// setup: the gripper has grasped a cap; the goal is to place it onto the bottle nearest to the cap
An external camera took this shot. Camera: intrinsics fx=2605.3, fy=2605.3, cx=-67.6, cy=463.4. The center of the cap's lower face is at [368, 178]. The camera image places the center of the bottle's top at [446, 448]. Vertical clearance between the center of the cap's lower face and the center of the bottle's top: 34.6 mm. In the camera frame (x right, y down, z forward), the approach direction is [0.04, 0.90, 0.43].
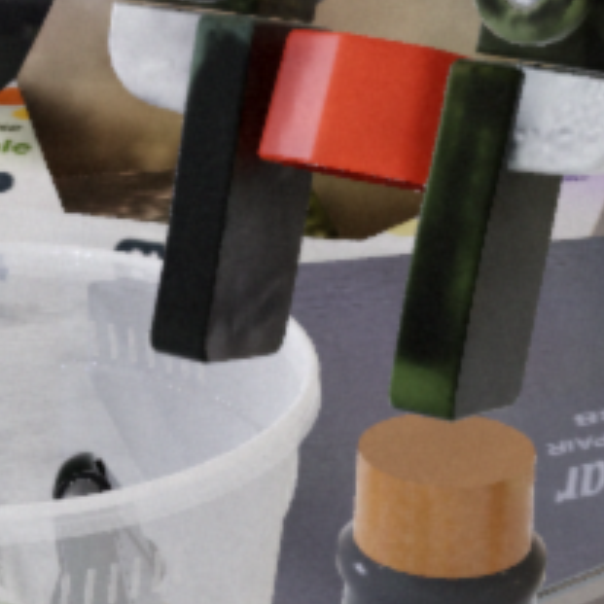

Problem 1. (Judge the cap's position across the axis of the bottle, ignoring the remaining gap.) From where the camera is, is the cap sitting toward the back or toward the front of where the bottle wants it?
front
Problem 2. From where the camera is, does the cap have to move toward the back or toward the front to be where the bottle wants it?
back
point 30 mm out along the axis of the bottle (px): [459, 201]
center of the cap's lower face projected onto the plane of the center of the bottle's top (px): [357, 468]
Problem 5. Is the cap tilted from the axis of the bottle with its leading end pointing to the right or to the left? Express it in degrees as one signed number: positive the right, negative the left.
-9.3
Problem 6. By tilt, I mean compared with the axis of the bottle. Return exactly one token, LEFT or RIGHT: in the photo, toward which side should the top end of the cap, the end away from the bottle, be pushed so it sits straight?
LEFT
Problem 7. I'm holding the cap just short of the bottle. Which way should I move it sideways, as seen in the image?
Right.
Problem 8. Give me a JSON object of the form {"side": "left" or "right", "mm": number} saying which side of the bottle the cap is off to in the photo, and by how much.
{"side": "left", "mm": 10}
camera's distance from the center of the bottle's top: 30.6 cm
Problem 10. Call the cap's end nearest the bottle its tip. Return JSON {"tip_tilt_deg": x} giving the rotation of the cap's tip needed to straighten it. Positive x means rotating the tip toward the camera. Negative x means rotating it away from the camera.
{"tip_tilt_deg": -21.8}
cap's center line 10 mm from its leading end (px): [387, 87]
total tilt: 23.6°
